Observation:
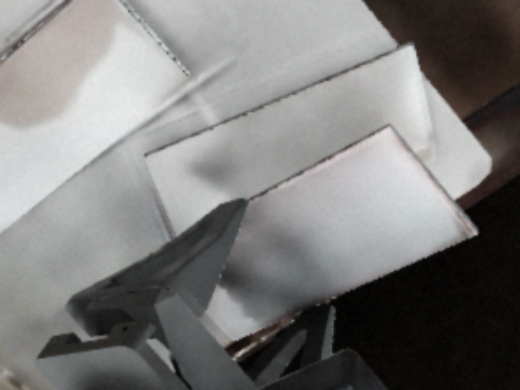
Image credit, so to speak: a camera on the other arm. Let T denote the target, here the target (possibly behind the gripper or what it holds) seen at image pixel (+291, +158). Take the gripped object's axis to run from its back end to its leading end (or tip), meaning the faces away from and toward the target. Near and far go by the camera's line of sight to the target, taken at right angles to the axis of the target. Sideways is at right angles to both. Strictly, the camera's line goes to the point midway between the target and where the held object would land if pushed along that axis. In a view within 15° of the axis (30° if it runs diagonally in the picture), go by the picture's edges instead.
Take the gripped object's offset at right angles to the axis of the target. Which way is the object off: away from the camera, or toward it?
away
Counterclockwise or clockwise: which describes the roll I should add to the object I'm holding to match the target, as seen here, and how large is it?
Clockwise, 21°.
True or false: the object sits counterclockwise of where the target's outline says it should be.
True.
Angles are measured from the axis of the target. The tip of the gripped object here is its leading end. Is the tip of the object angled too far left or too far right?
Too far right
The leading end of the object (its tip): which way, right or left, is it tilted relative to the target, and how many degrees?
Right, 20°
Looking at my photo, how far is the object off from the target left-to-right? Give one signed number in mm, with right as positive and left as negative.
-7.3 mm
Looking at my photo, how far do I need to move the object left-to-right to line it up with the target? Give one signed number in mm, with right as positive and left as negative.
+7.3 mm
